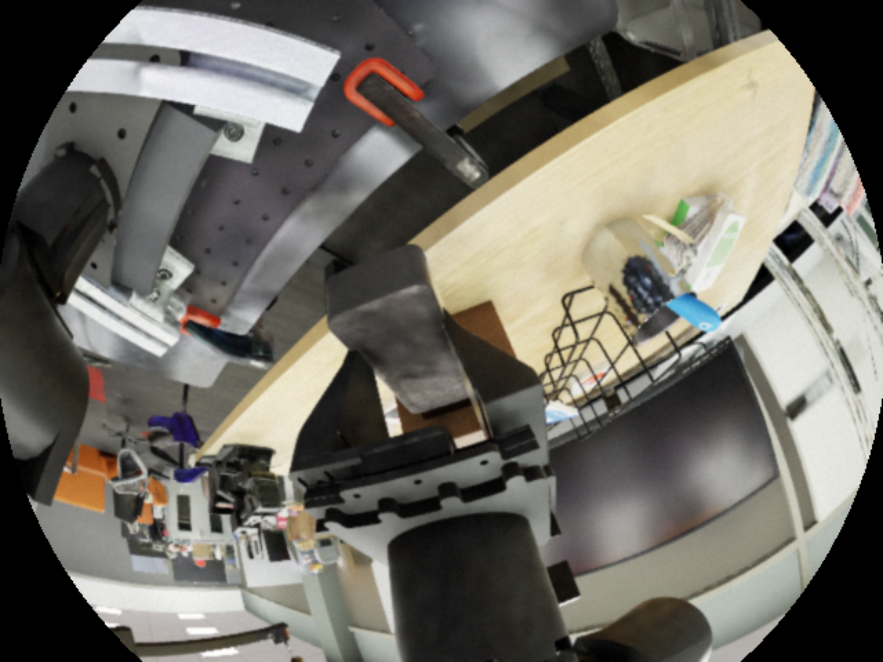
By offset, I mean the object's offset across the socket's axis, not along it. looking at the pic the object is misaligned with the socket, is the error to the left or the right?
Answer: to the left

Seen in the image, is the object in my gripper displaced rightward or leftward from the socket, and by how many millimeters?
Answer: Leftward, 6.9 mm

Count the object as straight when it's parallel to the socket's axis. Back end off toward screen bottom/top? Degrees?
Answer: Toward screen top, 4°

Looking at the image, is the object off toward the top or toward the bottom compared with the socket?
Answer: It's off toward the top of the image.

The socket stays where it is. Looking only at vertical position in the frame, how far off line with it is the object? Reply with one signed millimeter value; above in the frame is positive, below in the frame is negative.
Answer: +1.7 mm

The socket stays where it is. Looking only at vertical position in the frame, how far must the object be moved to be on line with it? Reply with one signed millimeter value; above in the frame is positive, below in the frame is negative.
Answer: -1.7 mm
